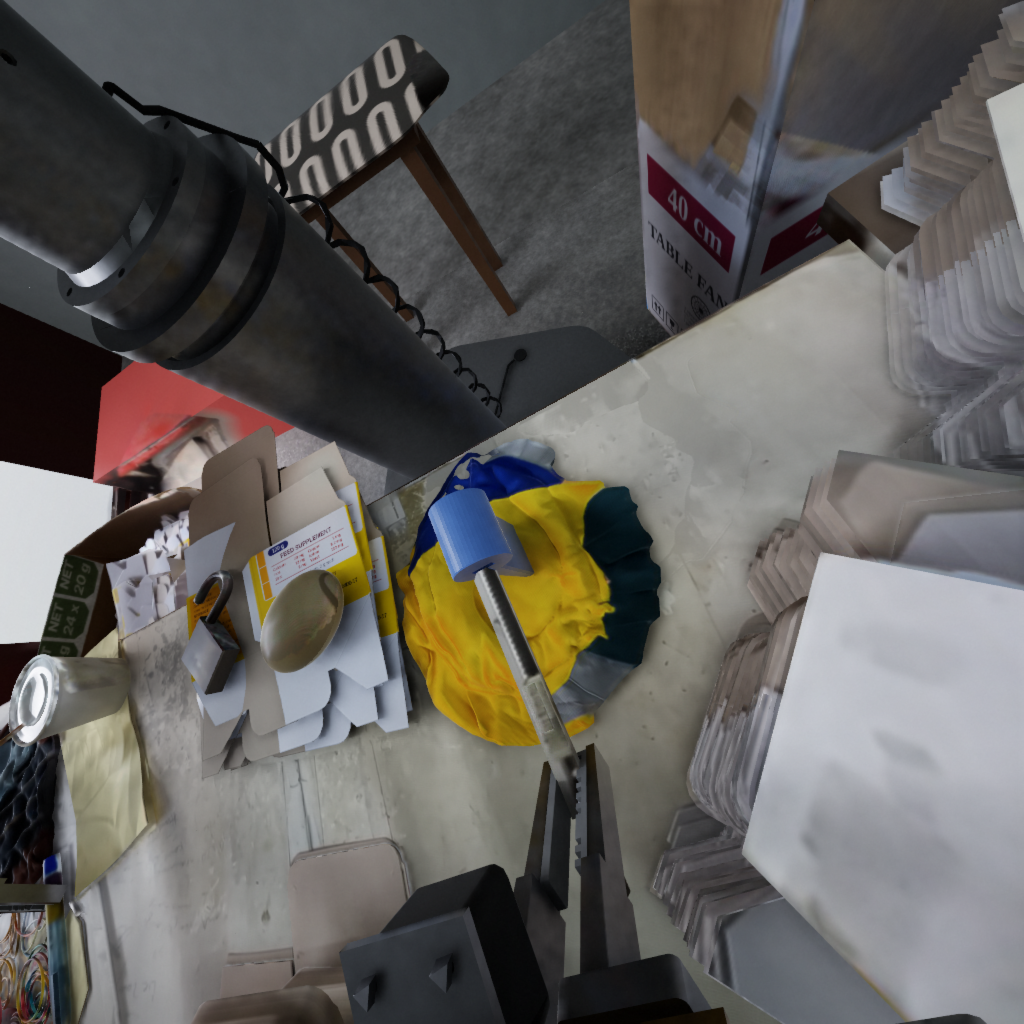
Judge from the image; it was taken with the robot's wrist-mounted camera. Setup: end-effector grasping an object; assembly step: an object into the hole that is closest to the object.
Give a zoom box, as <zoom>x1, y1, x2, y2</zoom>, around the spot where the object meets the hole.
<zoom>420, 530, 530, 640</zoom>
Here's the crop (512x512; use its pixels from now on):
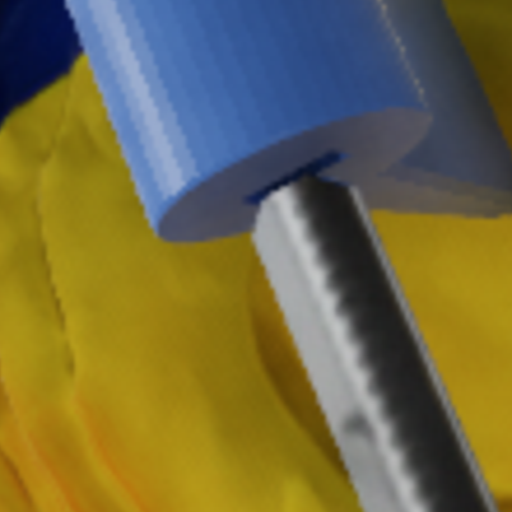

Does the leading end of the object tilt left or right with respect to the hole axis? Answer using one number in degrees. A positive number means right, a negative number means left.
-1

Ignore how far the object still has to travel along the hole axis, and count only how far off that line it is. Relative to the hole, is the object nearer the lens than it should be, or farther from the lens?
Nearer

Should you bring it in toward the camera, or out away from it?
Out away from it

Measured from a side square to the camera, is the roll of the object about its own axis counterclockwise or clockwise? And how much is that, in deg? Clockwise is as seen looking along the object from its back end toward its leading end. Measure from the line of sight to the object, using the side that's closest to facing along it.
counterclockwise, 23°

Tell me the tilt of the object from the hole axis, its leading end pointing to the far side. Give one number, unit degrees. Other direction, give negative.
-1

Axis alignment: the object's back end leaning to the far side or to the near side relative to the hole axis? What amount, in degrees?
far side, 1°

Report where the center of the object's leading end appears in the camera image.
x=294, y=187

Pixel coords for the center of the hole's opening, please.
x=295, y=177

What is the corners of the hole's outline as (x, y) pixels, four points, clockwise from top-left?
x=239, y=201, x=332, y=150, x=351, y=154, x=261, y=204

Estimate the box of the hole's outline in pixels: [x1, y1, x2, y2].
[239, 150, 351, 204]

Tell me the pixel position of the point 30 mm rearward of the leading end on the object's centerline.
x=421, y=487

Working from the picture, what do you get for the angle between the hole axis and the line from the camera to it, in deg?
75°

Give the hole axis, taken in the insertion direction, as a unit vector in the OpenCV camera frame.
[-0.39, -0.85, 0.35]

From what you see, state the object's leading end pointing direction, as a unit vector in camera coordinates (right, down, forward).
[-0.41, -0.85, 0.33]

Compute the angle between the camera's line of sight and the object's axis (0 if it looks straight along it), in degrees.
77°

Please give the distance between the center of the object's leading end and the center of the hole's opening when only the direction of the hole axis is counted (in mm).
2.8 mm

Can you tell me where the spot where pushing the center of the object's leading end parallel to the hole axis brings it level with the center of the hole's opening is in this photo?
x=284, y=161

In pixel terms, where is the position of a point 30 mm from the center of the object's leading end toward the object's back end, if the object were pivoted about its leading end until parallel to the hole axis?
x=418, y=488

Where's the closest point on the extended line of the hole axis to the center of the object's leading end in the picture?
x=306, y=203

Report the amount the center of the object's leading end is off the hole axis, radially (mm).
7.6 mm
